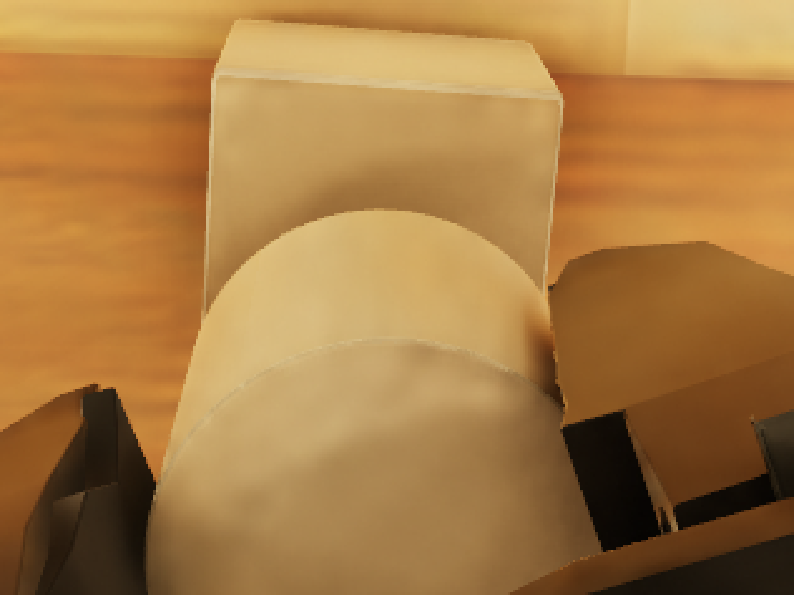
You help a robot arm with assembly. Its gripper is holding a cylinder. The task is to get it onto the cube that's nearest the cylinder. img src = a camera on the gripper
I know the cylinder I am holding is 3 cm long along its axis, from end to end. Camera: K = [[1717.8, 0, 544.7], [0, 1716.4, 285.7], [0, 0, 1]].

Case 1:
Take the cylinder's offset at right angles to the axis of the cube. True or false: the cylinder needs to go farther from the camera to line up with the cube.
False

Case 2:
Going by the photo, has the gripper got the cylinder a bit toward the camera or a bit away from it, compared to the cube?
A bit away from the camera, 6 mm.

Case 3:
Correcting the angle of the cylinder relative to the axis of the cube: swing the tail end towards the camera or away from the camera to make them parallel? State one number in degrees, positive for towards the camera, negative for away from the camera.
0

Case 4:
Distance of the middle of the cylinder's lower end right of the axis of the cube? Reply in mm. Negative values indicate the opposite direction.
-1

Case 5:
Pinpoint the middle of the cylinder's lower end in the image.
[381, 390]

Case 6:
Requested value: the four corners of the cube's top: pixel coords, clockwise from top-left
[210, 67], [567, 94], [535, 416], [196, 398]

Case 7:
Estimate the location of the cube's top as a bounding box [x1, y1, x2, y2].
[196, 67, 567, 416]

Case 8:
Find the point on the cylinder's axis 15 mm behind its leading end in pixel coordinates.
[384, 467]

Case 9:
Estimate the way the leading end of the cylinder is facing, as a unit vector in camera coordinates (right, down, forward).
[-0.10, -0.30, 0.95]

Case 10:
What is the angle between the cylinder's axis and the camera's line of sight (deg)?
21

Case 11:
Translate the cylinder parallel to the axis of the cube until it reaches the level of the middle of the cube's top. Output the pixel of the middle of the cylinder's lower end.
[377, 312]

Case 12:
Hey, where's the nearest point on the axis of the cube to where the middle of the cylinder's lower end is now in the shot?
[383, 318]

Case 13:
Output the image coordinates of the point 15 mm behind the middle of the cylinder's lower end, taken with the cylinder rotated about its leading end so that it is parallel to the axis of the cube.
[385, 466]
